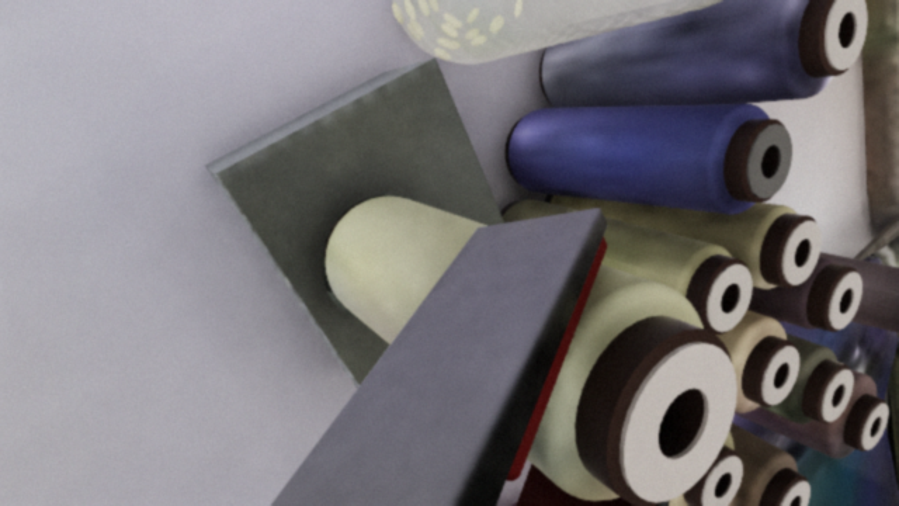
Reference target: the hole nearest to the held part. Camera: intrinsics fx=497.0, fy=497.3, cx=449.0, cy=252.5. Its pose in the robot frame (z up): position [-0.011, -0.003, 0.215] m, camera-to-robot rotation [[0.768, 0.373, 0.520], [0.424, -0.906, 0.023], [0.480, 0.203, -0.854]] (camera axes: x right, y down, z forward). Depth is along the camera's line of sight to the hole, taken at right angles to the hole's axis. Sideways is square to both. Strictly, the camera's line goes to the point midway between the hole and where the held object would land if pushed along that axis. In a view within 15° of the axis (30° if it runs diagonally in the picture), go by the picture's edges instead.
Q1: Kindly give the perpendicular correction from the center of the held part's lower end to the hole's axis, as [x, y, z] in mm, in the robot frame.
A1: [5.7, -1.1, 0.0]

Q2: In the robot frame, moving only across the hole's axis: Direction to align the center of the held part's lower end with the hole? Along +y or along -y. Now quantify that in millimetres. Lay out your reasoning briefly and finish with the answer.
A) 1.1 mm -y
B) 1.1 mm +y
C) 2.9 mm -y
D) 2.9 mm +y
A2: Move down in the image ≈ 0.5 mm, along [-0.10, -1.00, 0.00]
Move farther from the camera ≈ 5.8 mm, along [1.00, -0.10, 0.00]
y: 0.5 × -1.0 + 5.8 × -0.1 = -1.1 mm
Final answer: A

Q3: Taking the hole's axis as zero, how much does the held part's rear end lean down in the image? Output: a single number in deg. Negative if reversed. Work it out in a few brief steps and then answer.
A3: Leading end at (380, 254)
50 mm back along its center line: (447, 290)
If it were straight, that would be at (449, 293)
The difference has a component of 1.9 px up in the image
At about 3.83 px/mm, that's 1.9 / 3.83 = 0.5 mm
Its rear end leans asin(0.5 / 50) = 1° that way, so its leading end points down in the image
Final answer: -1

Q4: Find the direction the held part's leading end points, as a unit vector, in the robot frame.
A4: [0.01, -0.01, -1.00]

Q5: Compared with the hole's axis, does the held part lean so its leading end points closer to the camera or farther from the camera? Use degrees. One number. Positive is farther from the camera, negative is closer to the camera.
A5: 1

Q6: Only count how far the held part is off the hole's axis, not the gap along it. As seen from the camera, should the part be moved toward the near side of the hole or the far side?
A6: far

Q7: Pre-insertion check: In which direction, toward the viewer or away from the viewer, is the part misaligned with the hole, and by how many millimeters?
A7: Toward the viewer, 5.8 mm

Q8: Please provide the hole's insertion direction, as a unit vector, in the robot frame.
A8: [0.00, 0.00, -1.00]

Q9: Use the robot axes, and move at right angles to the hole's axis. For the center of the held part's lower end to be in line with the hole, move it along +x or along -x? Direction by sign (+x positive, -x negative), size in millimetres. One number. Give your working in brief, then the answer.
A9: Move down in the image ≈ 0.5 mm, along [-0.10, -1.00, 0.00]
Move farther from the camera ≈ 5.8 mm, along [1.00, -0.10, 0.00]
x: 0.5 × -0.1 + 5.8 × 1.0 = 5.8 mm
Final answer: 5.8
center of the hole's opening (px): (386, 260)
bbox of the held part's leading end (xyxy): [324, 199, 430, 308]
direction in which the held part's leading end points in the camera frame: [-0.47, -0.19, 0.86]
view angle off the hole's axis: 25°
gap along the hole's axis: 5.4 mm
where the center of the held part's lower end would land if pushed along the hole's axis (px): (374, 251)
